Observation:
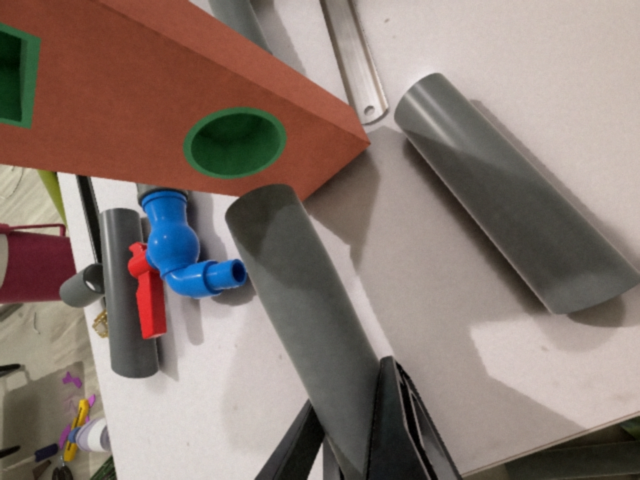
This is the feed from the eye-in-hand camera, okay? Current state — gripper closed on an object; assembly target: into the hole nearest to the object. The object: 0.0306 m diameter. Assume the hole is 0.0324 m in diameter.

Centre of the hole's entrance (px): (238, 148)
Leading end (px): (260, 205)
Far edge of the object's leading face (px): (264, 219)
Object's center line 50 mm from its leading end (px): (316, 320)
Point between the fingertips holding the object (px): (358, 385)
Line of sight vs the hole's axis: 51°
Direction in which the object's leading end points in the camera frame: [-0.45, -0.86, 0.23]
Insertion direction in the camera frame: [-0.34, -0.89, 0.30]
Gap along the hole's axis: 17.3 mm
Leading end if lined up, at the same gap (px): (250, 187)
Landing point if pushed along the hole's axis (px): (249, 171)
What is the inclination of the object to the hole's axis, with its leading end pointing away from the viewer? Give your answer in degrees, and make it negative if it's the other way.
-3
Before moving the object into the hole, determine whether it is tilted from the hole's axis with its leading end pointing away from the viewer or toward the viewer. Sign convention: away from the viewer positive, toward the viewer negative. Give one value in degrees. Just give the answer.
-3
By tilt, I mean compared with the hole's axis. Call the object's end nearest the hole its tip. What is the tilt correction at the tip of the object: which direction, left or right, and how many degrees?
Right, 7°
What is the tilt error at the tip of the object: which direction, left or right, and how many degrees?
Left, 7°
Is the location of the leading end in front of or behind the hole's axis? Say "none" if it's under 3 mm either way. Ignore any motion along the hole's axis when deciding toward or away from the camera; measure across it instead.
Behind
